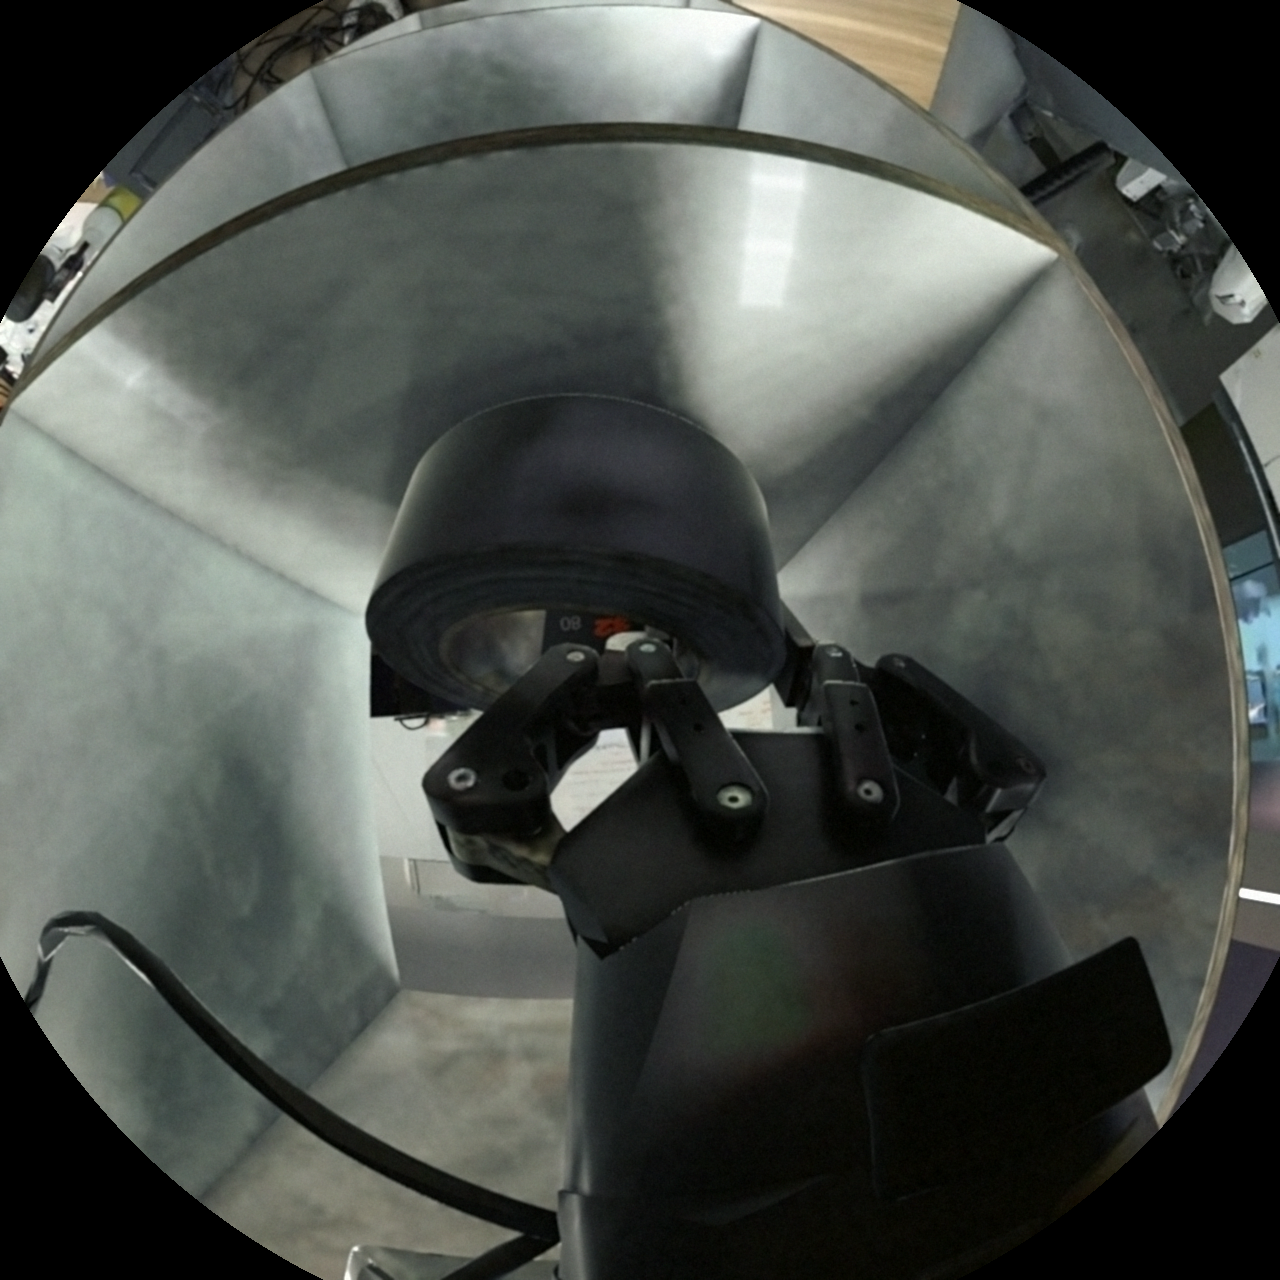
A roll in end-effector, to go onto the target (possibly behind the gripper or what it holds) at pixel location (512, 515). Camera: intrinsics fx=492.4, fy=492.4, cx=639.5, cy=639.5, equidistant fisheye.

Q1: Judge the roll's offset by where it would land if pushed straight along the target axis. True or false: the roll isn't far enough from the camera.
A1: True
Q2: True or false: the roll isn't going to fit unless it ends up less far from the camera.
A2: False
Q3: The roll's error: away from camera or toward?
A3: Toward the camera.
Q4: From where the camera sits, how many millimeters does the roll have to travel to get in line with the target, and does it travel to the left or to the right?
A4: 27.4 mm, to the left
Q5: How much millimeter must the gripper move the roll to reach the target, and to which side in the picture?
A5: 27.4 mm to the left
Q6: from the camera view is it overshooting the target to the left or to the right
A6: to the right
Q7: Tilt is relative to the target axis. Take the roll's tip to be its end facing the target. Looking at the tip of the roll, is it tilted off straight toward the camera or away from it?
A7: Away
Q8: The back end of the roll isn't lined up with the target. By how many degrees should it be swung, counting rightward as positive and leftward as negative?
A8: +8°
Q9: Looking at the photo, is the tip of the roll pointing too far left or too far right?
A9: It's pointing too far right.
